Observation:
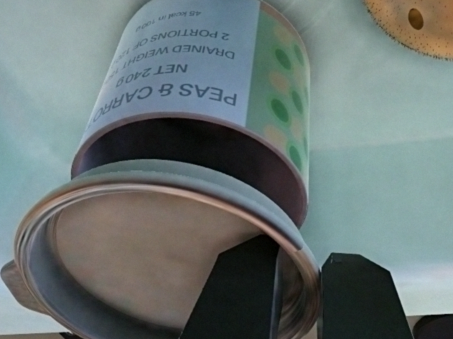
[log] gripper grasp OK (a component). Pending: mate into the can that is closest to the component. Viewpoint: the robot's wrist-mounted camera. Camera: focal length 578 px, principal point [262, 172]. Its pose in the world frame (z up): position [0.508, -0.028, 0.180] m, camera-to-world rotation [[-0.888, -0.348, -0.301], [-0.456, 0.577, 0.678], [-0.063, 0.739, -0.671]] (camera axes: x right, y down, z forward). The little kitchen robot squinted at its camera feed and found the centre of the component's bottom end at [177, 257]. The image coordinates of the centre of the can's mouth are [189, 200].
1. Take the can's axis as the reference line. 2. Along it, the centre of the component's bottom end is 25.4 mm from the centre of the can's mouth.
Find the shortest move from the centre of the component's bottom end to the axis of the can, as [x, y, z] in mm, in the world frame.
[-3.4, 11.0, 0.0]
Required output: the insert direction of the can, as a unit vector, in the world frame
[0.00, 0.00, -1.00]
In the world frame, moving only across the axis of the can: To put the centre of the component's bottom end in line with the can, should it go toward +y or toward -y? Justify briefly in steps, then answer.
Move to the right ≈ 0.5 mm, along [-0.97, -0.26, 0.00]
Move further from the camera ≈ 11.5 mm, along [-0.26, 0.97, 0.00]
y: 0.5 × -0.26 + 11.5 × 0.97 = 11.0 mm
Final answer: +y
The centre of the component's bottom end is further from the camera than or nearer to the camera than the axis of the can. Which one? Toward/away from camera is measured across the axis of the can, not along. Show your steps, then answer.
Leading end at [177, 257], can at [189, 200]
Gap along the axis ≈ 25.4 mm
Pushed straight in, it lands at [193, 172]
Its miss has a component of 28.3 px nearer to the camera
Scale that way ≈ 2.47 px/mm
Offset = 28.3 / 2.47 = 11.5 mm
Final answer: Nearer
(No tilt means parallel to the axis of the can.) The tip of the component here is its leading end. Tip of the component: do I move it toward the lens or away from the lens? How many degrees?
Toward the lens, 5°
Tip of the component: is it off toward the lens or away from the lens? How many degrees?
Away from the lens, 5°
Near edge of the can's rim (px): [205, 121]
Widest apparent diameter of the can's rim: 226 px
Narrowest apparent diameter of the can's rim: 140 px
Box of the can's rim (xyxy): [77, 118, 301, 262]
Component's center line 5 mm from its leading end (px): [172, 275]
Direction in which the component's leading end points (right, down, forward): [0.09, -0.67, 0.73]
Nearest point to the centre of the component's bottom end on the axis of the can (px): [174, 283]
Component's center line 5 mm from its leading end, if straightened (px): [173, 276]
